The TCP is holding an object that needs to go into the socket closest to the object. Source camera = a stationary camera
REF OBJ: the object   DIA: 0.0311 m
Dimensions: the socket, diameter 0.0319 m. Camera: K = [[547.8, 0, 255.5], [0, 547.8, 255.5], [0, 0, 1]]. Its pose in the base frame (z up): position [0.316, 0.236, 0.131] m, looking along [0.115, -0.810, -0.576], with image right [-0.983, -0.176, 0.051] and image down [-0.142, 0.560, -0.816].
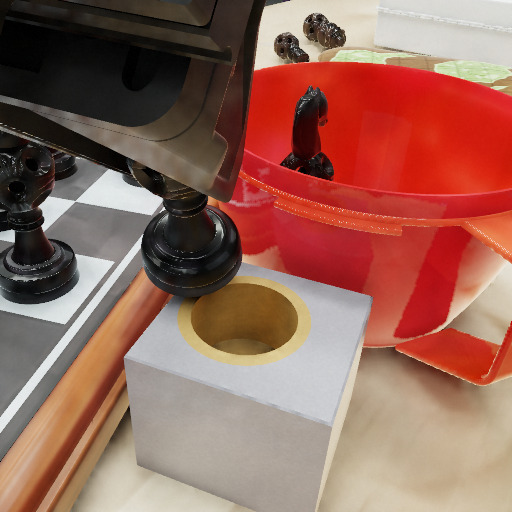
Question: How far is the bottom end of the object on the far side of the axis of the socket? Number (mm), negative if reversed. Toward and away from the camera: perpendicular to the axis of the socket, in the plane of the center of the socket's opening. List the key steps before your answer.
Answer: Leading end at (193, 256), socket at (244, 316)
Gap along the axis ≈ 8.9 mm
Pushed straight in, it lands at (193, 278)
Its miss has a component of 37.4 px away from the camera
Scale that way ≈ 2.06 px/mm
Offset = 37.4 / 2.06 = 18.2 mm
Final answer: 18.2

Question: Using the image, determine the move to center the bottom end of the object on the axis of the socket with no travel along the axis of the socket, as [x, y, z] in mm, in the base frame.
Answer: [-19.6, 14.1, 0.0]

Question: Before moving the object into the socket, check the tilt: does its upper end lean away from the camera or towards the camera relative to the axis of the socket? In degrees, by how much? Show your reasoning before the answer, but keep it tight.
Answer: If it were straight, the object would be seen about 55° from end-on
It's seen about 37° from end-on
Its upper end leans 55 - 37 = 18° towards the camera, so its leading end points away from the camera
Final answer: Towards, 18°

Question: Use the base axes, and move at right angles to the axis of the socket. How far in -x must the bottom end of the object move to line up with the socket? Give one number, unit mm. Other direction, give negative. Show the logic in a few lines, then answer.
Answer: Move right ≈ 16.0 mm, along [-0.97, -0.22, 0.00]
Move away from the camera ≈ -18.1 mm, along [0.22, -0.97, 0.00]
x: 16.0 × -0.97 + -18.1 × 0.22 = -19.5 mm
Final answer: 19.5

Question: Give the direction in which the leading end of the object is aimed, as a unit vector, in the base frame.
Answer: [0.01, -0.31, -0.95]

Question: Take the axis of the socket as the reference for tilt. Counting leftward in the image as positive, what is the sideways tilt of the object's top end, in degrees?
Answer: 3°

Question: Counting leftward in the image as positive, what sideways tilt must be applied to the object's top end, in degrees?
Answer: -3°
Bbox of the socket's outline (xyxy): [190, 283, 298, 355]
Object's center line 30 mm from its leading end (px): (183, 189)
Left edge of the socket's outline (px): (190, 316)
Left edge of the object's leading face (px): (143, 256)
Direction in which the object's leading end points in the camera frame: [-0.01, 0.60, 0.80]
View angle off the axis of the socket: 49°
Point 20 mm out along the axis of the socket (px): (247, 261)
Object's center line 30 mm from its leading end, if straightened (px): (191, 168)
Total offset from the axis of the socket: 24.2 mm
